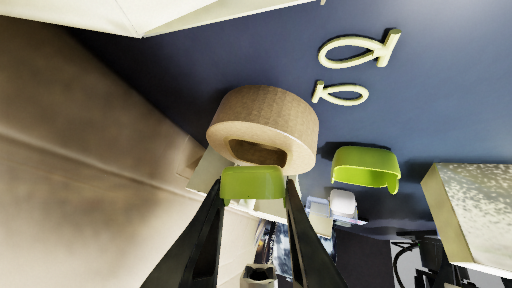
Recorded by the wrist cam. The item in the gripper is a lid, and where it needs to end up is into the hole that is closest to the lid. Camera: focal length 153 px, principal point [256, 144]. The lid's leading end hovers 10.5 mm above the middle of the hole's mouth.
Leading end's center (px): [253, 165]
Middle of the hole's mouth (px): [257, 155]
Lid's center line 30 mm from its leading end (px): [254, 206]
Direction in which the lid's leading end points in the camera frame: [-0.02, -0.98, 0.17]
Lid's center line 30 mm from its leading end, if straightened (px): [242, 205]
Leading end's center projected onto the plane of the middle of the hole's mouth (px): [257, 153]
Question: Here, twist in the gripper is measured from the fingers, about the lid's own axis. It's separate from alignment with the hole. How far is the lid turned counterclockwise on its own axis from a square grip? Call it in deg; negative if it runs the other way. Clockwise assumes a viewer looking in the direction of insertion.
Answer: 7
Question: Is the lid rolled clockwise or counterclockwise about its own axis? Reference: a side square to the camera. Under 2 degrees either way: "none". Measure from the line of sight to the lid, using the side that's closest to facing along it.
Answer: Counterclockwise
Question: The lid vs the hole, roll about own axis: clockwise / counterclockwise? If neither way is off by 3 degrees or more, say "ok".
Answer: Counterclockwise
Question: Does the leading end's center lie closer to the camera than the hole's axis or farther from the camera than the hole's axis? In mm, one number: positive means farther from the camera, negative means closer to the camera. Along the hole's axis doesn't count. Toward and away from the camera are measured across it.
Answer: -3
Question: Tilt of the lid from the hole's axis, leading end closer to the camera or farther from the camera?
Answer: Closer
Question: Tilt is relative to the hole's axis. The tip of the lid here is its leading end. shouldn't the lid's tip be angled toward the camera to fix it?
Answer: no
